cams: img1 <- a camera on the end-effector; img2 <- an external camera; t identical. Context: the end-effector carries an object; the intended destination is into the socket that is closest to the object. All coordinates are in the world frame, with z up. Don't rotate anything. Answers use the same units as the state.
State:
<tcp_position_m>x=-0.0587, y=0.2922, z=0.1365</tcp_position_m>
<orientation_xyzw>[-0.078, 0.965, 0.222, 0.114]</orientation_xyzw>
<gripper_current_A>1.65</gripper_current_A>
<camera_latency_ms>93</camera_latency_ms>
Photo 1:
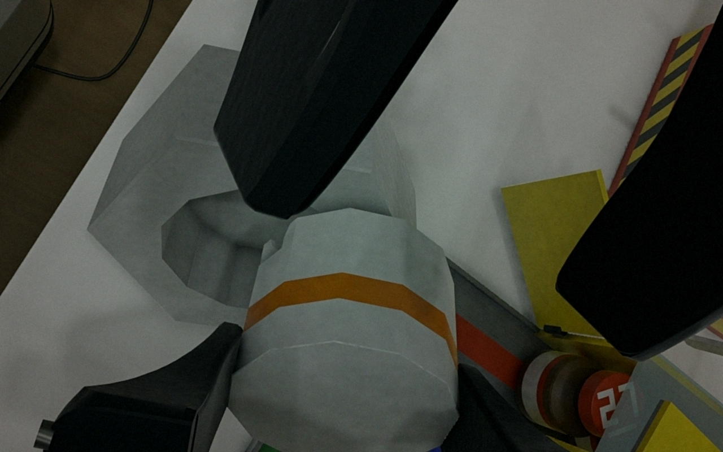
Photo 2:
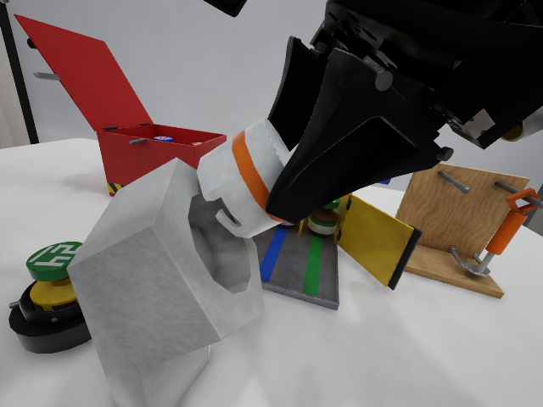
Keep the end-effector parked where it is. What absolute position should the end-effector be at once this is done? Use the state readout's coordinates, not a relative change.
x=-0.0587, y=0.2922, z=0.1365
